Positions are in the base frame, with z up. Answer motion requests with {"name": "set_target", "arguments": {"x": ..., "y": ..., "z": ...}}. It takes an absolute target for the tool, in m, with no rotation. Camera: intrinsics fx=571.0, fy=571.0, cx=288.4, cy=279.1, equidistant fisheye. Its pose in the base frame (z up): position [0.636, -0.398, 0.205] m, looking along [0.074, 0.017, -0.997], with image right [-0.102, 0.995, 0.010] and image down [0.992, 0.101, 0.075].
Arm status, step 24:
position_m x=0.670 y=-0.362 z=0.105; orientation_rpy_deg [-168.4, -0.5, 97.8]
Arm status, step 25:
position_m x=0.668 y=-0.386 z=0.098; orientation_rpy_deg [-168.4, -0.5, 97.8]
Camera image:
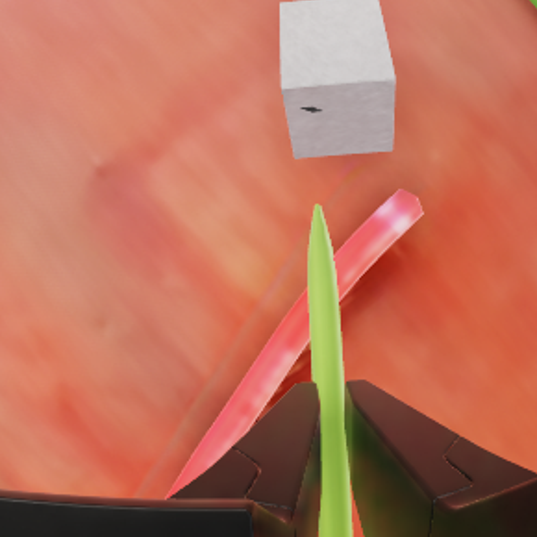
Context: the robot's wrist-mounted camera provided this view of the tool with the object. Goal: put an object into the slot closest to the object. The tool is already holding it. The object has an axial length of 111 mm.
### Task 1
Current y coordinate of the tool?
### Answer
-0.386
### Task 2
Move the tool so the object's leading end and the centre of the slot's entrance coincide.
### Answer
{"name": "set_target", "arguments": {"x": 0.642, "y": -0.389, "z": 0.085}}
